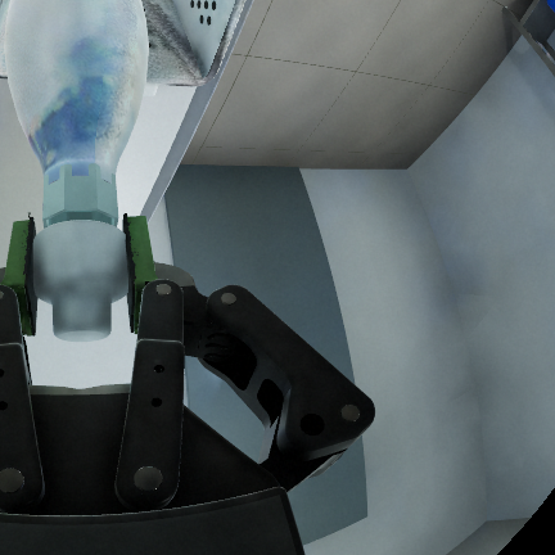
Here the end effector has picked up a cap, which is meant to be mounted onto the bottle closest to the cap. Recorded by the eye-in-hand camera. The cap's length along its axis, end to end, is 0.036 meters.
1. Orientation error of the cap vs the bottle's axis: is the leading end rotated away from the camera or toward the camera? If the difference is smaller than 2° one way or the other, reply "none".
Away

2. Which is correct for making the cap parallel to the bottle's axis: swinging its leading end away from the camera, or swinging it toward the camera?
Toward

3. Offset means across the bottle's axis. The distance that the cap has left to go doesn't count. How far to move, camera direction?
2.0 mm toward the camera.

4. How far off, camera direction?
2.0 mm too far from the camera.
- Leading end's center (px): [80, 241]
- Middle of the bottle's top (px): [80, 226]
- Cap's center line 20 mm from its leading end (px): [81, 292]
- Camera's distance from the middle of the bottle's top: 15.3 cm

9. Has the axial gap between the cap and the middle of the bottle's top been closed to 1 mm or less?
No
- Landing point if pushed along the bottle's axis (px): [80, 228]
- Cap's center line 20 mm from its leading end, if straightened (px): [81, 293]
